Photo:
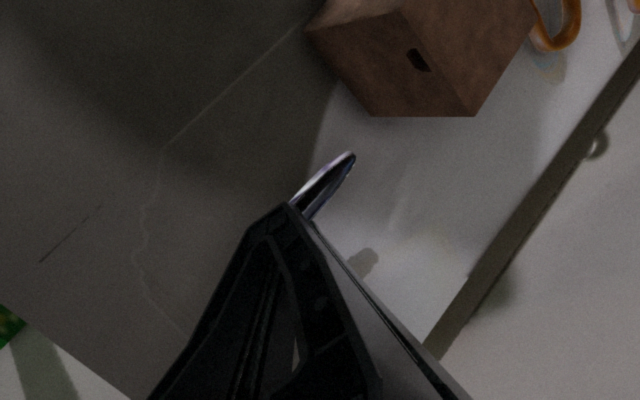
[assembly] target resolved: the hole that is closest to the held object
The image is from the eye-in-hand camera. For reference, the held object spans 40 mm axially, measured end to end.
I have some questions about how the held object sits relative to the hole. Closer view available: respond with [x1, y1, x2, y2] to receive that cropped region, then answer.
[260, 10, 500, 250]
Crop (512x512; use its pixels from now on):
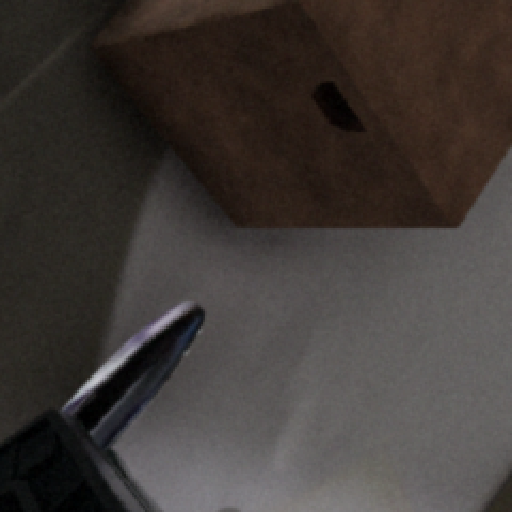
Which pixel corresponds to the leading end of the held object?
(194, 304)
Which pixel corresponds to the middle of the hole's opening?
(335, 108)
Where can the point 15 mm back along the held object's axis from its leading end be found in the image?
(109, 397)
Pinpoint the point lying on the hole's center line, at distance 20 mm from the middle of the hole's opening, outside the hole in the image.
(252, 225)
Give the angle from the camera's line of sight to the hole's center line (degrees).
57°
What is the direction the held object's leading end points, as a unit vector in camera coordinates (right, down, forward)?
[0.67, -0.74, 0.06]
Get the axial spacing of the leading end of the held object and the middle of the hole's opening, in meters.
0.0336 m
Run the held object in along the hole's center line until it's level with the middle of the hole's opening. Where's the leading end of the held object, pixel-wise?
(339, 100)
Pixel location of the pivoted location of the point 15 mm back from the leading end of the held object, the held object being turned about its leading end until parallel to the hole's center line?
(123, 403)
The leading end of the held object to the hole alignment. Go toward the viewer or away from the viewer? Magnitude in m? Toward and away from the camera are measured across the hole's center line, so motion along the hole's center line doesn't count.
Away, 0.0019 m
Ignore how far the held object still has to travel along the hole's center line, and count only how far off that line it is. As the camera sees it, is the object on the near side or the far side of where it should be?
the near side
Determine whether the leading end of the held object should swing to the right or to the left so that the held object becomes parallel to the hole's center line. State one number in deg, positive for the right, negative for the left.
-7
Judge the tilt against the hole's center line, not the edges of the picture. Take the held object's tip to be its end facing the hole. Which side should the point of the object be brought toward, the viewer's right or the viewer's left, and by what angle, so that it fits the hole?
The viewer's left, 7°
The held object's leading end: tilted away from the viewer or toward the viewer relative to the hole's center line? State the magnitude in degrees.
Toward, 12°
